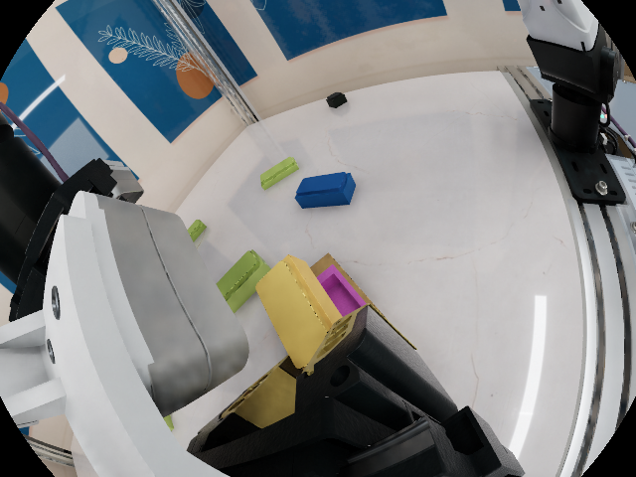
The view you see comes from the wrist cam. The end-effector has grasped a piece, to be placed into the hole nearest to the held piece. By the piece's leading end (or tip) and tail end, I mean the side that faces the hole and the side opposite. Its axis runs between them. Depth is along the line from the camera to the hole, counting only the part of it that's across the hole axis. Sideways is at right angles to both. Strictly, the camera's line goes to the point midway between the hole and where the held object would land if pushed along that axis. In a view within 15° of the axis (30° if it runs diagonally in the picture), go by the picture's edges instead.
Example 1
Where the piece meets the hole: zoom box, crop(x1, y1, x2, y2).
crop(250, 250, 440, 440)
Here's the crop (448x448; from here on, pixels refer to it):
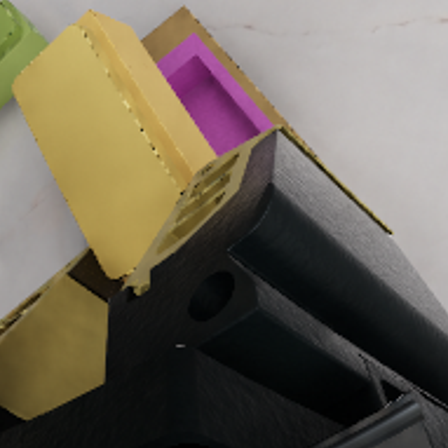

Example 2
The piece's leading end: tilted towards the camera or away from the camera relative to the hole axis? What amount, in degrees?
8 deg away

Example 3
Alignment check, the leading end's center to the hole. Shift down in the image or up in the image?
up

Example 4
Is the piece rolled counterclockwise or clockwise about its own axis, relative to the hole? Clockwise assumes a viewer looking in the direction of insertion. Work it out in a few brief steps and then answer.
Across its leading end, its midline runs from (91, 62) to (209, 255)
Matched to the hole, that would run from (85, 68) to (217, 248)
So it's rolled about 5° clockwise
Answer: clockwise

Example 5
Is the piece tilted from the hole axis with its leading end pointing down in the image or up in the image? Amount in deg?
15 deg up

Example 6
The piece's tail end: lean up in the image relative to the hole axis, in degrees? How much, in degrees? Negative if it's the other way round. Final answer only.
-15
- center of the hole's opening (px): (206, 157)
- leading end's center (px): (145, 152)
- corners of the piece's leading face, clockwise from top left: (55, 96), (130, 26), (260, 218), (162, 286)
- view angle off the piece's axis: 32 deg
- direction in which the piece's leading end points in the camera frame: [0.50, 0.32, 0.81]
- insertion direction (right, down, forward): [0.44, 0.58, 0.68]
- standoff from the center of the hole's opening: 26.3 mm
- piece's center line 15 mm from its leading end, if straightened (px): (116, 131)
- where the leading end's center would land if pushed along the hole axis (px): (186, 182)
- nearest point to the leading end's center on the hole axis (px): (168, 124)
